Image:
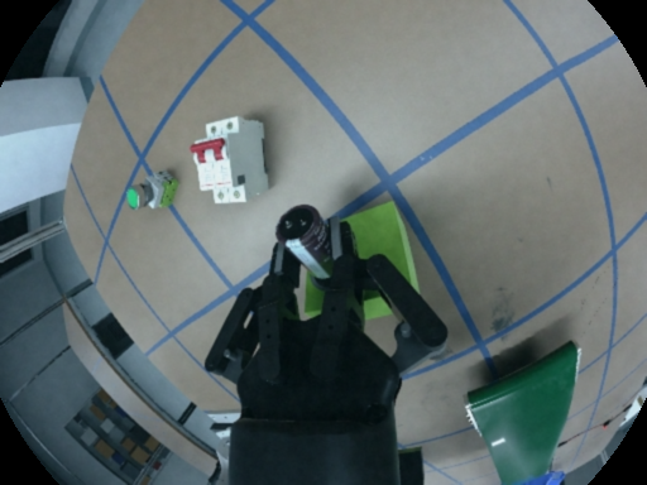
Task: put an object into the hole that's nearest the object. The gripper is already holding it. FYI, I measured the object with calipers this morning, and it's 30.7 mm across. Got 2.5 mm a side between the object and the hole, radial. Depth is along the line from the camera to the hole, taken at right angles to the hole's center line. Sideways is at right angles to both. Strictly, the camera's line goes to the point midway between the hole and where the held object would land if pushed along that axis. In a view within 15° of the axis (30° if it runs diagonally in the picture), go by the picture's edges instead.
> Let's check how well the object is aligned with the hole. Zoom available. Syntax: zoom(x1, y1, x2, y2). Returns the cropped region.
zoom(250, 200, 380, 330)
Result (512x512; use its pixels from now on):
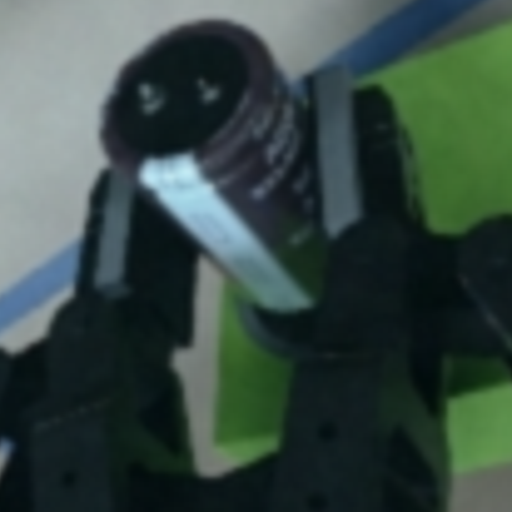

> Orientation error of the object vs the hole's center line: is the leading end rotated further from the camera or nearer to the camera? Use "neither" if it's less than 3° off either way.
further

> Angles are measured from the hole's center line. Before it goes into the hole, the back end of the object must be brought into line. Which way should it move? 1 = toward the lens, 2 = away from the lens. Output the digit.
2
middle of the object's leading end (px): (298, 240)
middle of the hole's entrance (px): (324, 263)
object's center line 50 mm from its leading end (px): (180, 94)
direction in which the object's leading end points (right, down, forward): [0.37, 0.51, 0.78]
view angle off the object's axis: 35°
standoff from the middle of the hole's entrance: 9.9 mm
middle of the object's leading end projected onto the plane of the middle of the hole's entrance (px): (323, 264)
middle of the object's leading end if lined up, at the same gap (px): (299, 239)
